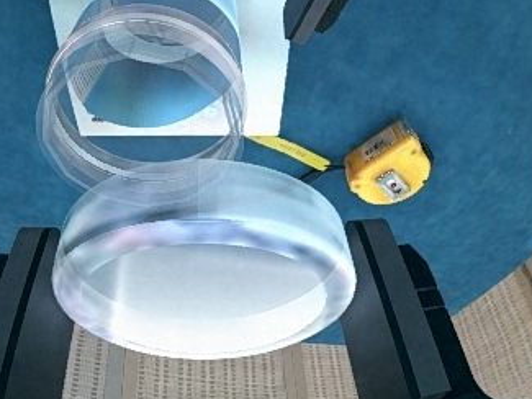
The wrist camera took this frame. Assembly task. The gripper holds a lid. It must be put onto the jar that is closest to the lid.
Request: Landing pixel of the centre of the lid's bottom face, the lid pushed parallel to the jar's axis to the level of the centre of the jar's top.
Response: [204, 153]

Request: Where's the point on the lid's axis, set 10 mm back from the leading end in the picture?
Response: [203, 307]

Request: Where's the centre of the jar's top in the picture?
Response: [138, 144]

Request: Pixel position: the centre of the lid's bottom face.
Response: [203, 262]

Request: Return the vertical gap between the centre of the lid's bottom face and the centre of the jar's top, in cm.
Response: 3.13 cm
